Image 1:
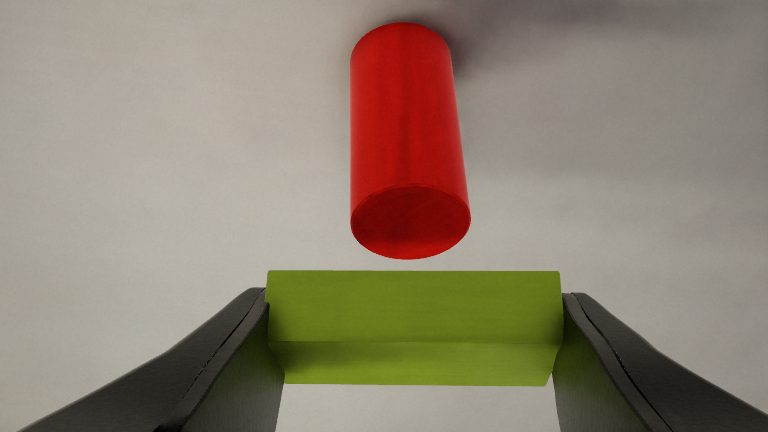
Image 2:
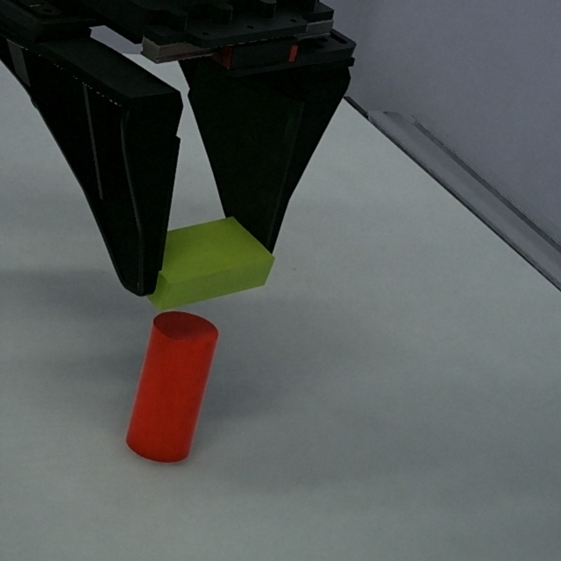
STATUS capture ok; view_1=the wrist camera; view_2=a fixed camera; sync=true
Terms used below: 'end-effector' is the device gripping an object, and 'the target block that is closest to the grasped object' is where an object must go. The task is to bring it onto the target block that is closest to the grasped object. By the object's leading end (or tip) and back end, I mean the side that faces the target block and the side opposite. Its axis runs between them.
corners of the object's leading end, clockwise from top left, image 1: [267, 269], [560, 270], [541, 322], [289, 320]
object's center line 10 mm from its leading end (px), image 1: [413, 349]
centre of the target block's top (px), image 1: [410, 225]
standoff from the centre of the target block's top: 19 mm
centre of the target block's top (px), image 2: [186, 326]
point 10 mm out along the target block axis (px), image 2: [192, 302]
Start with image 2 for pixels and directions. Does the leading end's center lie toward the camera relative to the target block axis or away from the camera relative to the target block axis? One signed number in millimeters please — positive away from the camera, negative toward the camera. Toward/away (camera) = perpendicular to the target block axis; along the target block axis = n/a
1
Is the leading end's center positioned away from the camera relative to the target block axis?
yes
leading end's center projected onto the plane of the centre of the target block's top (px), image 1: [408, 217]
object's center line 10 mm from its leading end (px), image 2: [200, 255]
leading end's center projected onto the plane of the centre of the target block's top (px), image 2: [181, 323]
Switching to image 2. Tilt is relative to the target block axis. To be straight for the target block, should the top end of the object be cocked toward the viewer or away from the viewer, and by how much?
Away from the viewer, 11°
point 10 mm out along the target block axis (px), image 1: [413, 264]
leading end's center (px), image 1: [413, 297]
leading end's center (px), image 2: [192, 276]
